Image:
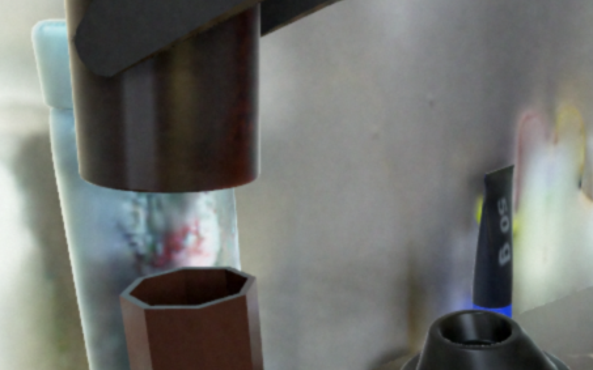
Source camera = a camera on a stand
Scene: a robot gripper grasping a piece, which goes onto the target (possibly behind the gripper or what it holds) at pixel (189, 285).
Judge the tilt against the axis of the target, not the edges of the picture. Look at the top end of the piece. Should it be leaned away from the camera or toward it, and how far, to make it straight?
Away from the camera, 2 degrees

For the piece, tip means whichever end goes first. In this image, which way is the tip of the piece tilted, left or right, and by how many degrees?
Left, 3 degrees

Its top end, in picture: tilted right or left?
right

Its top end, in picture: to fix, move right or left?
left

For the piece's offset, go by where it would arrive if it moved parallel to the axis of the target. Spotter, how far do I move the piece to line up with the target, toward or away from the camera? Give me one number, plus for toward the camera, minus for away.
-2 mm

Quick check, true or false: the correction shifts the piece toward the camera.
False

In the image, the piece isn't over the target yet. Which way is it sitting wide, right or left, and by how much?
Left, 1 mm

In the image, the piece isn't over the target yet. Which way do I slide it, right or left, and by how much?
Right, 1 mm
